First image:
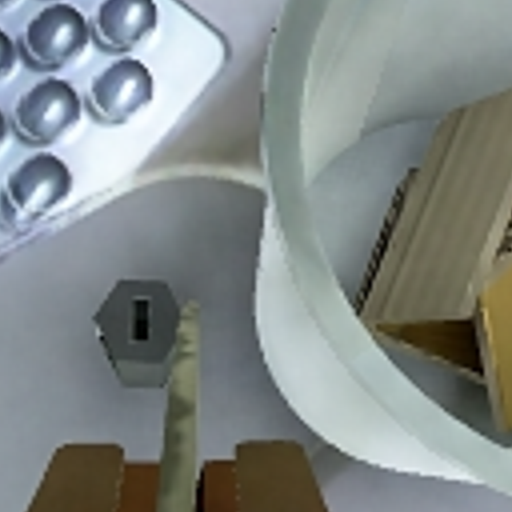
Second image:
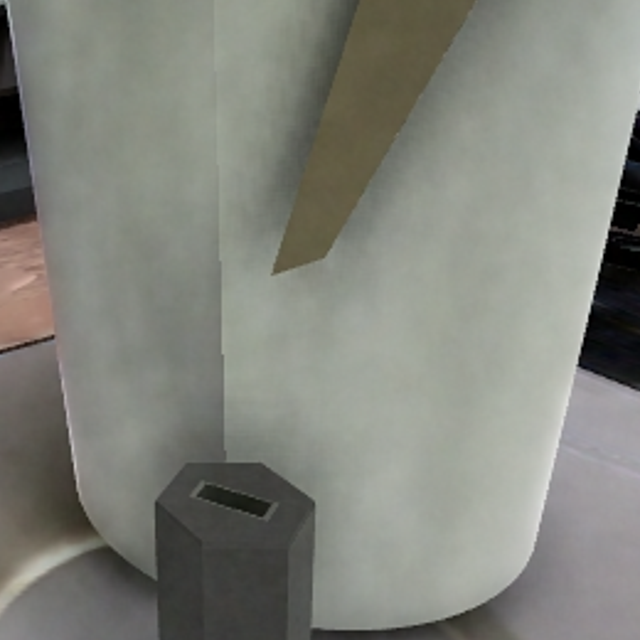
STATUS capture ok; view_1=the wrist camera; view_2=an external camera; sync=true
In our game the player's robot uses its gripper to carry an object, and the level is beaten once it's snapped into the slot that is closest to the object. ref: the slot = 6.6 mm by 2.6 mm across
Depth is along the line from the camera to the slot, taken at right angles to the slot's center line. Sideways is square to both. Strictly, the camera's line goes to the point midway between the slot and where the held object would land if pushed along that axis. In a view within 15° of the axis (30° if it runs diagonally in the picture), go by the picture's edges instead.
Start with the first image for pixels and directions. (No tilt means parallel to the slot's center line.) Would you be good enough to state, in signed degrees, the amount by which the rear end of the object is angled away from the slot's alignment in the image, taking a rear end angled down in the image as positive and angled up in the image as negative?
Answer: +23°

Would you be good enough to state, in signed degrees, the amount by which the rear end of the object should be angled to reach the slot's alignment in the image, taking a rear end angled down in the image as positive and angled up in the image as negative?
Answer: -23°

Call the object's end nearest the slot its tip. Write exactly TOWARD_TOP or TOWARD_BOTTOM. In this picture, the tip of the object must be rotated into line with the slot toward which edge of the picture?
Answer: TOWARD_BOTTOM

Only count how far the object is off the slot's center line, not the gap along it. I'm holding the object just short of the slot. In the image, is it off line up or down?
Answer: down

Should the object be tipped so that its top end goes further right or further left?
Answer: right

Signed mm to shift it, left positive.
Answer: 7.5 mm

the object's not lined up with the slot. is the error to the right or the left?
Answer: to the right
